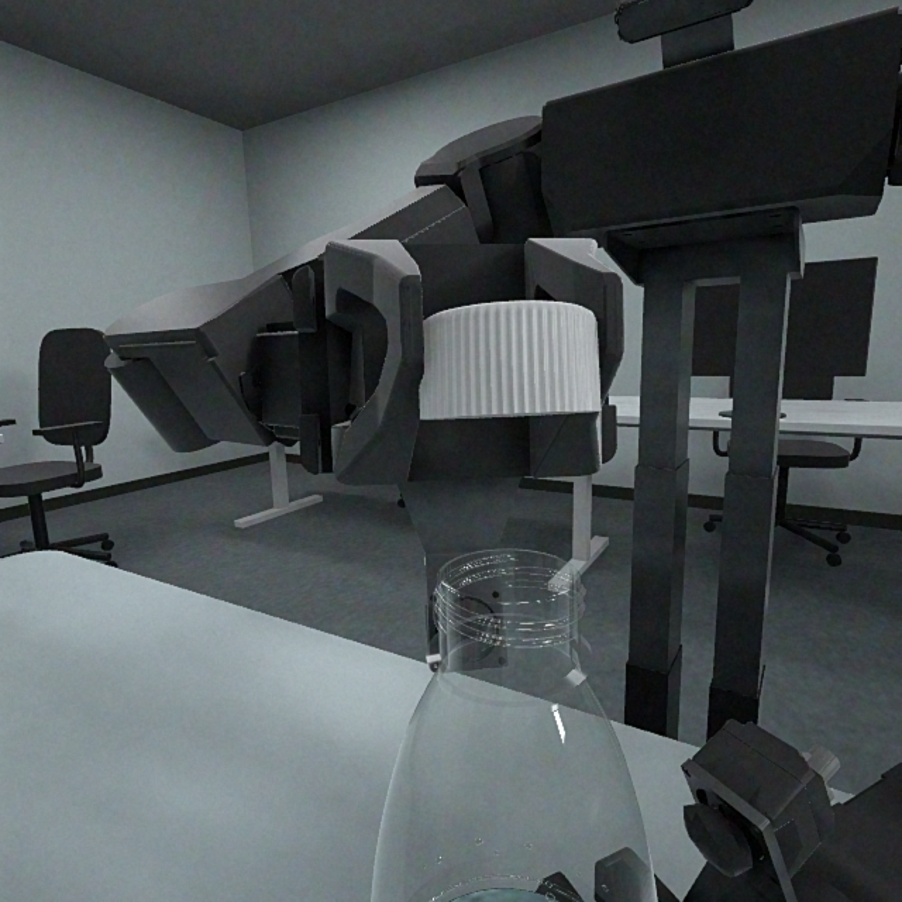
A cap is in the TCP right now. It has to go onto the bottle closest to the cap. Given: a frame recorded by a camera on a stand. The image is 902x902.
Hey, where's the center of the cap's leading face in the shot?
x=509, y=415
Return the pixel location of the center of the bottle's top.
x=508, y=572
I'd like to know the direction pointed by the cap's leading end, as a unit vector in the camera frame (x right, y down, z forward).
[0.04, 1.00, 0.04]
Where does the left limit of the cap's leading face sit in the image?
x=421, y=419
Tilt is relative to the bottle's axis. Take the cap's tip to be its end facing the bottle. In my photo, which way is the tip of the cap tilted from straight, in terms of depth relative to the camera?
Toward the camera
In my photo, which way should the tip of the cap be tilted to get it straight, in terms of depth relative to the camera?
Away from the camera
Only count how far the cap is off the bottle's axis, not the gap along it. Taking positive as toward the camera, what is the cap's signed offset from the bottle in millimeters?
+2.6 mm
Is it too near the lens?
Yes
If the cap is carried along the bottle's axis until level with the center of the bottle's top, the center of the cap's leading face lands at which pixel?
x=510, y=577
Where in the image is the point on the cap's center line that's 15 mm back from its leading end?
x=505, y=330
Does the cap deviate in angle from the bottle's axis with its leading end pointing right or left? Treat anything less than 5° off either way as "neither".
neither
